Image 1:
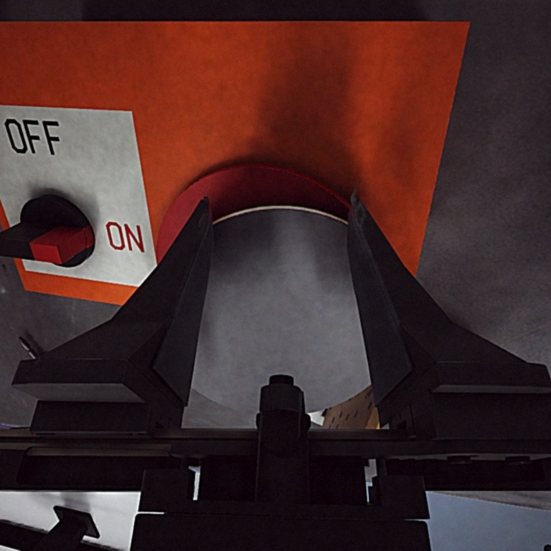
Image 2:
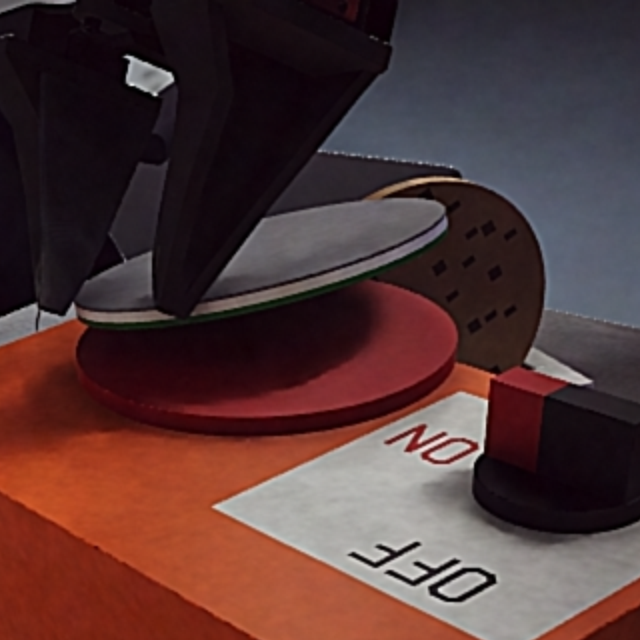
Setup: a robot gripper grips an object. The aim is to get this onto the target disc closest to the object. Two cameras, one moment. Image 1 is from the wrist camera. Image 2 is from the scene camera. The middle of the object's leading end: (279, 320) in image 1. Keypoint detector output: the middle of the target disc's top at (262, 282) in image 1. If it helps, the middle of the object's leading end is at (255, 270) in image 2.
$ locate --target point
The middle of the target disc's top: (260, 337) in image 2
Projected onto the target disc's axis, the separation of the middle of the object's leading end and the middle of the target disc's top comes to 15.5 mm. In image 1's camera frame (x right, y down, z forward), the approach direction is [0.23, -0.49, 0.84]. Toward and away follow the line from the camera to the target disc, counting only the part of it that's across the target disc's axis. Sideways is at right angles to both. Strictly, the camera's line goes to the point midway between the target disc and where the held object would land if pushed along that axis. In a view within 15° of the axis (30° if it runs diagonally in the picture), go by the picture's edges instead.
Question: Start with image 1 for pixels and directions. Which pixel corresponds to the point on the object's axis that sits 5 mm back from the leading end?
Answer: (279, 327)
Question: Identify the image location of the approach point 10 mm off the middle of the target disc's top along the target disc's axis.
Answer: (256, 293)
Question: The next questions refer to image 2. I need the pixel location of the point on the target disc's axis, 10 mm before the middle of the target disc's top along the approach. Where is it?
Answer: (260, 305)
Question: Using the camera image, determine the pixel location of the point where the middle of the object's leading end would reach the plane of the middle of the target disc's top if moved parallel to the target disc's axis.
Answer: (255, 317)
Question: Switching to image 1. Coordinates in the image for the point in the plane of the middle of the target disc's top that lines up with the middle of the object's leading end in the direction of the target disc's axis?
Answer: (286, 302)
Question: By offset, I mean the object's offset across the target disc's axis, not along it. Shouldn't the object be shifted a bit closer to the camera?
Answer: Yes
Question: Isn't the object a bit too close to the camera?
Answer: No
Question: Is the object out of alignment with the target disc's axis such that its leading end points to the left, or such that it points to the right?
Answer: Left
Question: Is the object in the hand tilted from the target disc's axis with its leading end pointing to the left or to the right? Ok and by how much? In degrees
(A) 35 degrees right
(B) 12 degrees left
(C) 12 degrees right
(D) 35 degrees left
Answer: B
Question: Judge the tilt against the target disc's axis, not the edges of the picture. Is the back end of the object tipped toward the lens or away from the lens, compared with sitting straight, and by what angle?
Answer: Toward the lens, 6°
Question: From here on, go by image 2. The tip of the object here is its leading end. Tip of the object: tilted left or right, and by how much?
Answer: Right by 10°
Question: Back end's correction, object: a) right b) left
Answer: a
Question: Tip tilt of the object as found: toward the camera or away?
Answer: As found, the tip is tilted 9° toward the camera.
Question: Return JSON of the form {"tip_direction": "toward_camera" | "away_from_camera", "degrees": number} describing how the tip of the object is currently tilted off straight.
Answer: {"tip_direction": "toward_camera", "degrees": 9}
